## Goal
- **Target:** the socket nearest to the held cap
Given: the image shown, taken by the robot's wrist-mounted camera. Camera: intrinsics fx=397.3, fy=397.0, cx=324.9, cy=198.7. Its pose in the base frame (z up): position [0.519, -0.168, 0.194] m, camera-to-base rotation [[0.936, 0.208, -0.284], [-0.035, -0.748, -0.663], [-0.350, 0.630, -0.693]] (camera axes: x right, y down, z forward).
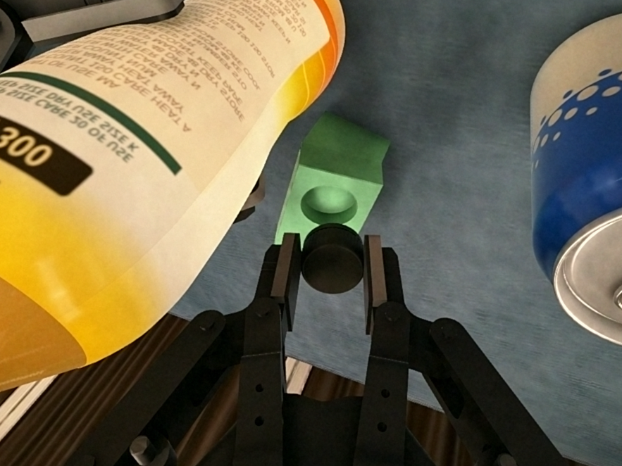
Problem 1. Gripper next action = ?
Tilt the held cap's back end 15° to the far side, pivoting on its leading end. Shift the held cap 3.3 mm left and 1.7 mm to the far side. Then slide it straight in.
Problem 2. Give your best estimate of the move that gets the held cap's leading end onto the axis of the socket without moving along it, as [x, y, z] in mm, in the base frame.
[-3.3, -1.5, 1.0]
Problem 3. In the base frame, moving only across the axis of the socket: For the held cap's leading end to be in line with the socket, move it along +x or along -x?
-x
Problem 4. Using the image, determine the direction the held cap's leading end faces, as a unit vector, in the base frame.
[-0.33, -0.23, -0.92]
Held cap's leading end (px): [333, 248]
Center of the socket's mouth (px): [328, 206]
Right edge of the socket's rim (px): [357, 208]
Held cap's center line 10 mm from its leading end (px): [332, 261]
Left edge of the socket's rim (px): [300, 204]
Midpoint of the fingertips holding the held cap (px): [331, 258]
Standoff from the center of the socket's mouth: 30.2 mm
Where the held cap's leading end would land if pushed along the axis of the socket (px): [335, 204]
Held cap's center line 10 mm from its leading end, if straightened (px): [332, 265]
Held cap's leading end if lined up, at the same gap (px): [326, 250]
